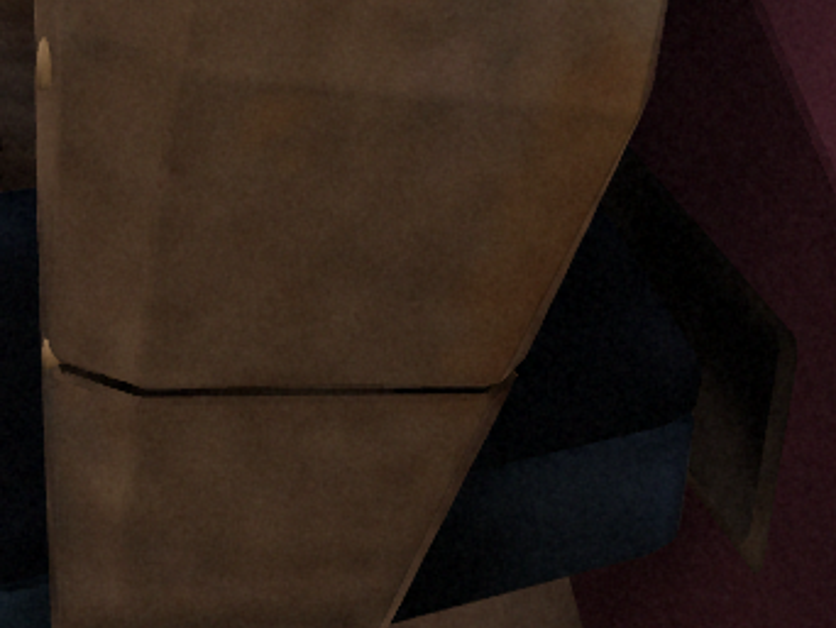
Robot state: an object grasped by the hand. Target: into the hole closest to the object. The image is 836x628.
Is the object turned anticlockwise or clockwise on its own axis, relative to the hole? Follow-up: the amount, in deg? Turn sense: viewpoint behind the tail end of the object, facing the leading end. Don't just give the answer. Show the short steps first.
Across its leading end, its midline runs from (603, 397) to (622, 226)
Matched to the hole, that would run from (605, 400) to (620, 223)
So it's rolled about 2° clockwise
Final answer: clockwise, 2 degrees

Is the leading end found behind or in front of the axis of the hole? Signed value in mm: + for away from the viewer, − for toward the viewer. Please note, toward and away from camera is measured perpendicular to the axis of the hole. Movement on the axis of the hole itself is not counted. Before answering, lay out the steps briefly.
Leading end at (612, 314), hole at (646, 300)
Gap along the axis ≈ 4.1 mm
Pushed straight in, it lands at (640, 308)
Its miss has a component of 7.4 px away from the viewer
Scale that way ≈ 3.08 px/mm
Offset = 7.4 / 3.08 = 2.4 mm
Final answer: +2.4

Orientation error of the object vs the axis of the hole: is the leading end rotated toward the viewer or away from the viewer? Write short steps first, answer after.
If it were straight, the object would be seen about 67° from end-on
It's seen about 71° from end-on
Its tail end leans 71 - 67 = 4° away from the viewer, so its leading end points toward the viewer
Final answer: toward

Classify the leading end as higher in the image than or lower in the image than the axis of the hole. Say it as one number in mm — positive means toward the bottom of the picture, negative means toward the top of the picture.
+0.8

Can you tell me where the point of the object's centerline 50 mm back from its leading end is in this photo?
(224, 390)

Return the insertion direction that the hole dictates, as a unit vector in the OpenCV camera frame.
[0.86, -0.18, 0.48]

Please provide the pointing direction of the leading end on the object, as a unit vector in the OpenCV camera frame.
[0.89, -0.15, 0.43]

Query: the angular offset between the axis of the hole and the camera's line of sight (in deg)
66 degrees

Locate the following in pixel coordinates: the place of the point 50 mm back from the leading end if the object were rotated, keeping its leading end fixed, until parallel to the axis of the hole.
(231, 404)

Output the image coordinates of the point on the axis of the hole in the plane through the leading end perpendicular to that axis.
(618, 307)
